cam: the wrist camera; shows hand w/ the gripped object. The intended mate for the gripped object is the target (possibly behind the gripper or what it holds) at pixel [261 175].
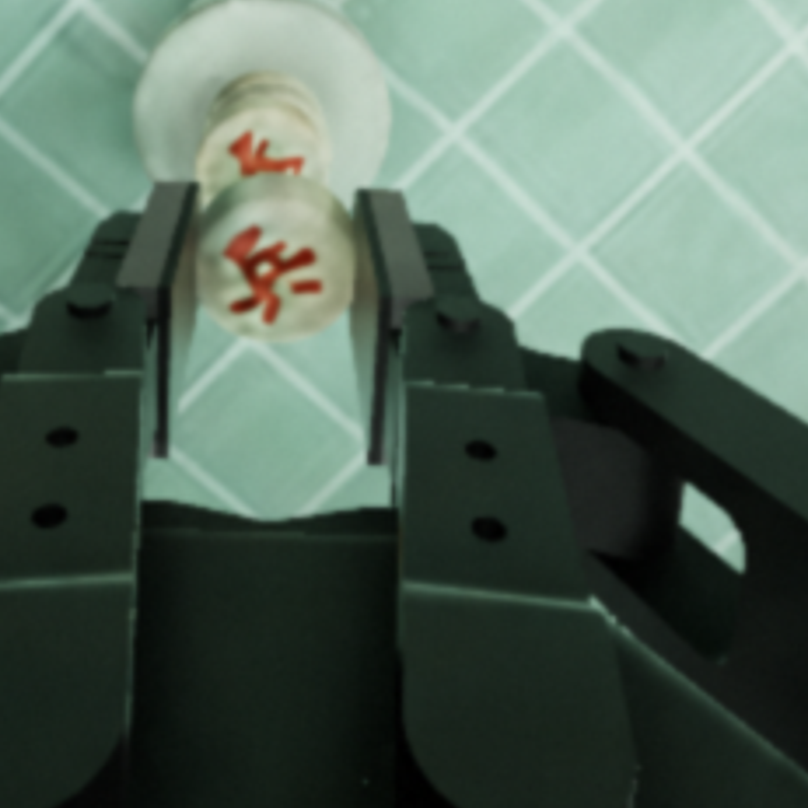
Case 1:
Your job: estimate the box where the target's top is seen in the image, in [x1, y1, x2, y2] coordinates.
[195, 110, 328, 238]
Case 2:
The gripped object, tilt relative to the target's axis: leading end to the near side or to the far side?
Near side
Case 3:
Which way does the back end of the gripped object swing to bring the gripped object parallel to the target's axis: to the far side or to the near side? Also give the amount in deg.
Near side, 9°
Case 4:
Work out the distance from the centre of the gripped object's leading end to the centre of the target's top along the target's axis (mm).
30.0 mm
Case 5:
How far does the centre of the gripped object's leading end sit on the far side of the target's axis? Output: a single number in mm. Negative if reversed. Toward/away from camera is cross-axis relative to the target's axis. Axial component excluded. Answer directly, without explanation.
-0.5
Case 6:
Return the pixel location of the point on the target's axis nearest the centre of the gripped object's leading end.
x=258, y=242
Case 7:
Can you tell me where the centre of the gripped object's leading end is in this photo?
x=275, y=239
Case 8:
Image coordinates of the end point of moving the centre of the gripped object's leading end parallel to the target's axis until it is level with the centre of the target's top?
x=276, y=173
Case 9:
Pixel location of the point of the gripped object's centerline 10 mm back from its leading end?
x=274, y=277
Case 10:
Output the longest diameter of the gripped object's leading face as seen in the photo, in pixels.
161 px
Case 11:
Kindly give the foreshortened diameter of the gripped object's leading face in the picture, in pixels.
138 px
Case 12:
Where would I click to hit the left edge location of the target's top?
x=194, y=174
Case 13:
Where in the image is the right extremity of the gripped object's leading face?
x=356, y=241
